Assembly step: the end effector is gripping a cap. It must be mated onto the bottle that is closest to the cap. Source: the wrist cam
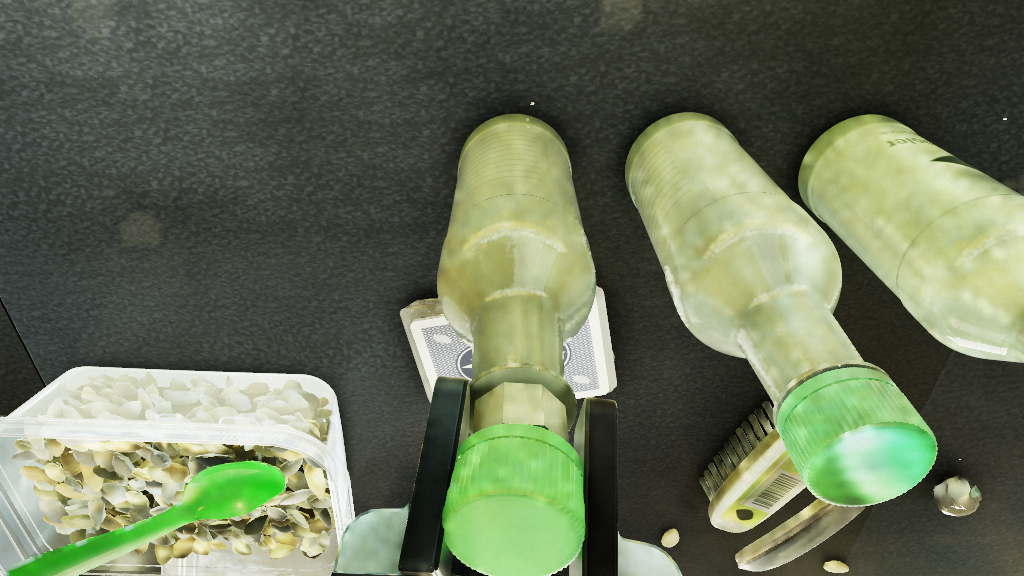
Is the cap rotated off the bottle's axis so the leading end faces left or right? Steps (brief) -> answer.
Leading end at (518, 471)
10 mm back along its center line: (514, 512)
If it were straight, that would be at (518, 513)
The difference has a component of 4.3 px left
At about 5.37 px/mm, that's 4.3 / 5.37 = 0.8 mm
Its tail end leans asin(0.8 / 10) = 5° that way, so its leading end points right
So: Right
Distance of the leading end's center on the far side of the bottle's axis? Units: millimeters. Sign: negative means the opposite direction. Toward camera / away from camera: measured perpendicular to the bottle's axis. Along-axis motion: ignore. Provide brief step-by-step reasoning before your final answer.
Leading end at (518, 471), bottle at (518, 459)
Gap along the axis ≈ 3.3 mm
Pushed straight on, it lands at (517, 458)
Its miss has a component of 0.4 px towards the camera
Scale that way ≈ 3.39 px/mm
Offset = 0.4 / 3.39 = 0.1 mm
So: -0.1
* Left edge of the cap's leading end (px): (453, 468)
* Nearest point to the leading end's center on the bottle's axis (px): (519, 471)
